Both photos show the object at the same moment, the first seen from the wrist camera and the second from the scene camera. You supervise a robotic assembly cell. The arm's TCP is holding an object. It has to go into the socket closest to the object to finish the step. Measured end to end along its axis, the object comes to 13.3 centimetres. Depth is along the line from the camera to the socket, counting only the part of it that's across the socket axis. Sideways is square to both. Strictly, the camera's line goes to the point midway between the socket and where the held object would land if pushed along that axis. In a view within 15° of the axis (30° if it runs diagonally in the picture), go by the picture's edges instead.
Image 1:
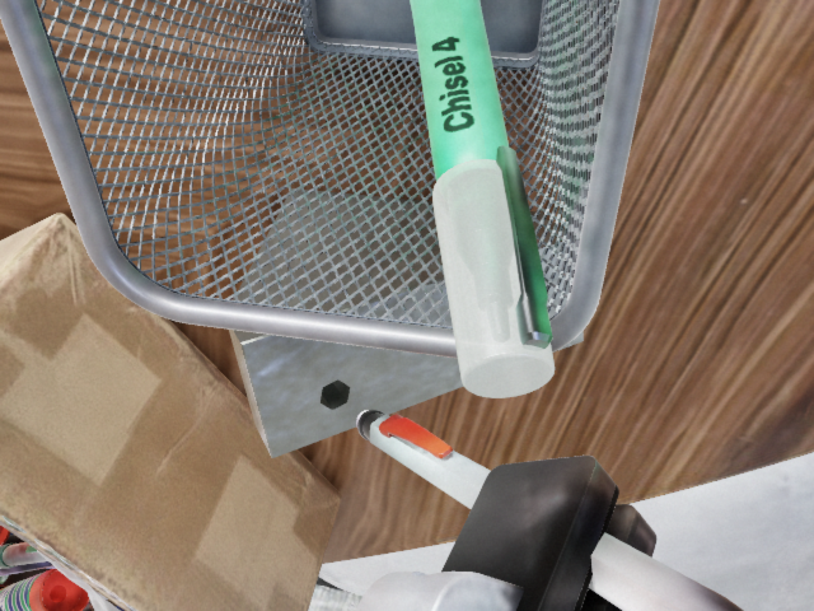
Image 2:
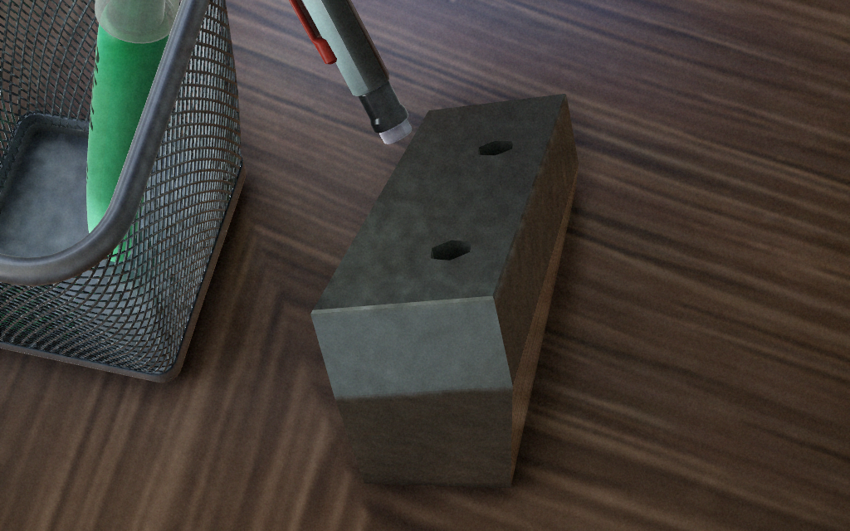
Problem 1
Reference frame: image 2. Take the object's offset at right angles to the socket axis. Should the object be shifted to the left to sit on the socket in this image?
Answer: No

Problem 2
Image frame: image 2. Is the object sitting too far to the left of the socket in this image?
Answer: Yes

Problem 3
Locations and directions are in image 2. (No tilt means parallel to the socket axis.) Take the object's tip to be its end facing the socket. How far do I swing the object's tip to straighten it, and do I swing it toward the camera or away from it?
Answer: 8°, away from the camera

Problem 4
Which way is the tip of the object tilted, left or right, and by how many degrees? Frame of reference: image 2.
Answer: Right, 14 degrees

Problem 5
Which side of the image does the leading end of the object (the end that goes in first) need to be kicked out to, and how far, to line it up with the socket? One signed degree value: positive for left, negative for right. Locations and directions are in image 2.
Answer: 14°

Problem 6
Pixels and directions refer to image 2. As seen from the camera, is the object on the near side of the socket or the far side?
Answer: far
